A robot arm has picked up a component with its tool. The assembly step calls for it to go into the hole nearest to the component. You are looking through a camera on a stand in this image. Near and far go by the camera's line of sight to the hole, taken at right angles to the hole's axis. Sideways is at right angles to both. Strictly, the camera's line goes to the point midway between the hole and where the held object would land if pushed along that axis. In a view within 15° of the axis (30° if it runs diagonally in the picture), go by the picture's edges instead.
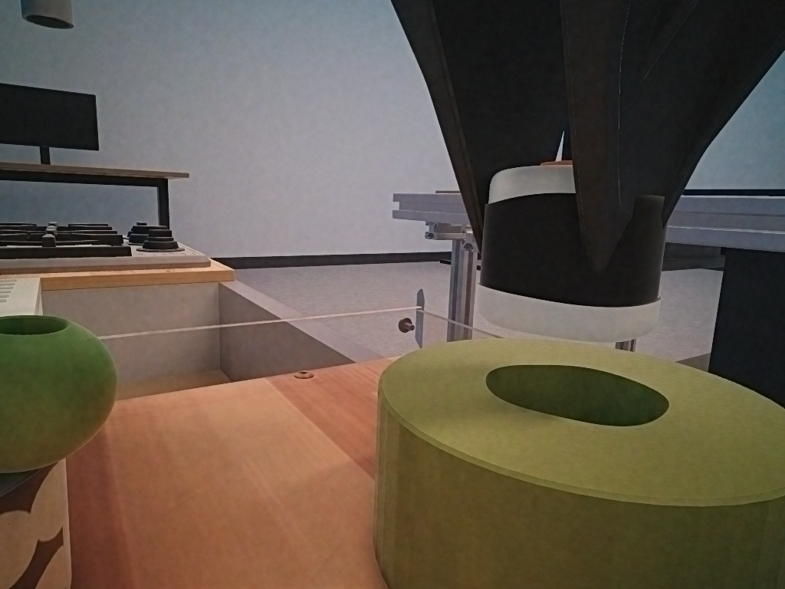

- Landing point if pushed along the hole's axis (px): (554, 387)
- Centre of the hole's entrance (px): (572, 388)
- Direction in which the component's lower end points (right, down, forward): [-0.04, 0.98, 0.18]
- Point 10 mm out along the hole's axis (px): (577, 343)
